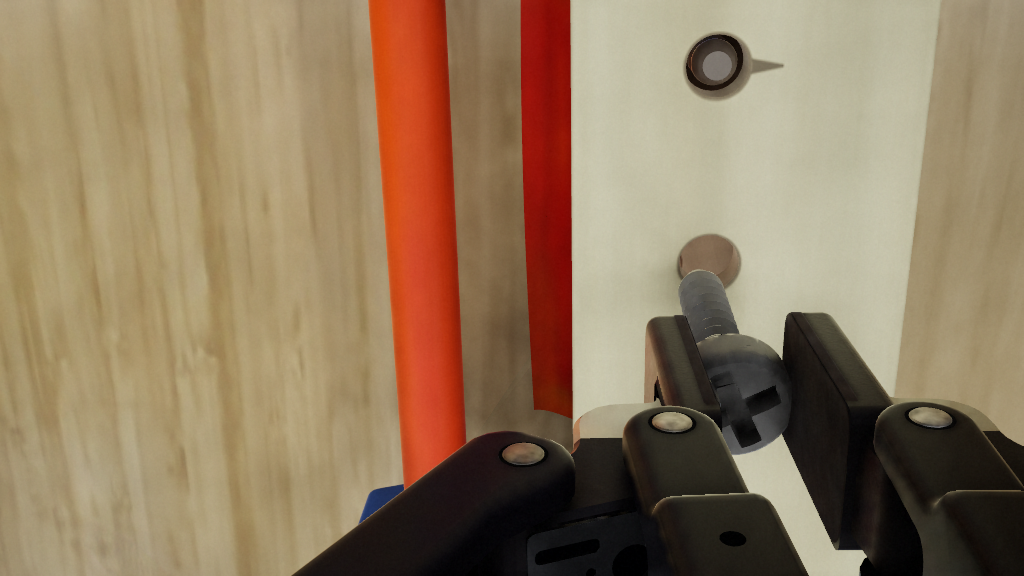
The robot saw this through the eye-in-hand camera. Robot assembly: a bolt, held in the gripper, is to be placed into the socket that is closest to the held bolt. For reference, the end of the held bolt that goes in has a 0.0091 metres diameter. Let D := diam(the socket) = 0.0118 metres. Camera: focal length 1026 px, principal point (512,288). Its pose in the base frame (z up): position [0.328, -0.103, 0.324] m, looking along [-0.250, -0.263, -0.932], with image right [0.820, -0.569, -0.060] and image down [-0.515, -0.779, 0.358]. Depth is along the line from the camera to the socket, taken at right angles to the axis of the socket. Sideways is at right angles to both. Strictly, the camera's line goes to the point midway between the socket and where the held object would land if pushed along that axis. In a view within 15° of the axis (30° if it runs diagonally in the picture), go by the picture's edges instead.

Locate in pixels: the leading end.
(697,281)
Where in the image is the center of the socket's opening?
(709,264)
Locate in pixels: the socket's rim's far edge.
(717,290)
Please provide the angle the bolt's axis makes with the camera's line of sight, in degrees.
26°
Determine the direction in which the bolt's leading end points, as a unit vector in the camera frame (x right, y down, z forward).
[0.04, -0.42, 0.91]
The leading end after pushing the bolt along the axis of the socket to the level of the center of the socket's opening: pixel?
(696,278)
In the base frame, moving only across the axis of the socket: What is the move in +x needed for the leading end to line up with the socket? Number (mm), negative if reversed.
3.7
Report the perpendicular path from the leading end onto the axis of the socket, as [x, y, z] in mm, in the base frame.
[3.7, 1.3, 0.0]
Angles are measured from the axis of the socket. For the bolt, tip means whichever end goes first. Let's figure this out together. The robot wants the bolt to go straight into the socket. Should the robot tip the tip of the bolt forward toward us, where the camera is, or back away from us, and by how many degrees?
Back away from us, 4 degrees.
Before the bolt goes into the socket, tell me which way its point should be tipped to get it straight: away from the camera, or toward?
Away
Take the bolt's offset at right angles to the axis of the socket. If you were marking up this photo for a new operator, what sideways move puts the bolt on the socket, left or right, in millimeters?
Right, 3.3 mm
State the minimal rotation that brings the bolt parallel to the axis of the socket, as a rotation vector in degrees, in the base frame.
[-4, 1, 0]
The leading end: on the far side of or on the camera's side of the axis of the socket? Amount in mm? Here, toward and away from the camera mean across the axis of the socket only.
Far side, 2.1 mm
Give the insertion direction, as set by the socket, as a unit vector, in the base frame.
[0.00, 0.00, -1.00]
